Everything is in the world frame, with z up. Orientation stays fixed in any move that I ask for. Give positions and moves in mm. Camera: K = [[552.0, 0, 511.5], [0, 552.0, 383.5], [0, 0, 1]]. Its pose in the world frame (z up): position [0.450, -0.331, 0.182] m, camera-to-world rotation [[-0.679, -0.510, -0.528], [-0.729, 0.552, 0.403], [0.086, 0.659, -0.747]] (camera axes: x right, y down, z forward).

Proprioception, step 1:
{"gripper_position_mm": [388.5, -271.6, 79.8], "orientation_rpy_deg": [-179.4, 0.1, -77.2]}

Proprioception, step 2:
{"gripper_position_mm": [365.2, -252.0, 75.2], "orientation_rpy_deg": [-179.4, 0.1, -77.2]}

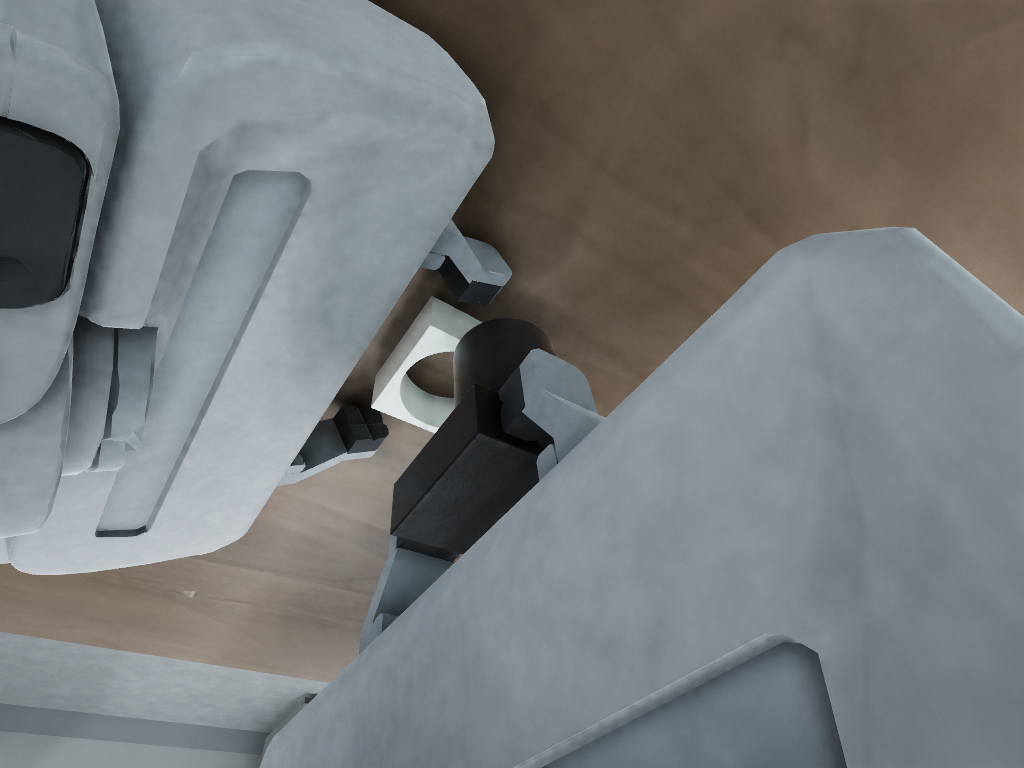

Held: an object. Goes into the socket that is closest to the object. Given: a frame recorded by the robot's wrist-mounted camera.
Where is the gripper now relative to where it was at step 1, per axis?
[-23.3, 19.6, -4.6]
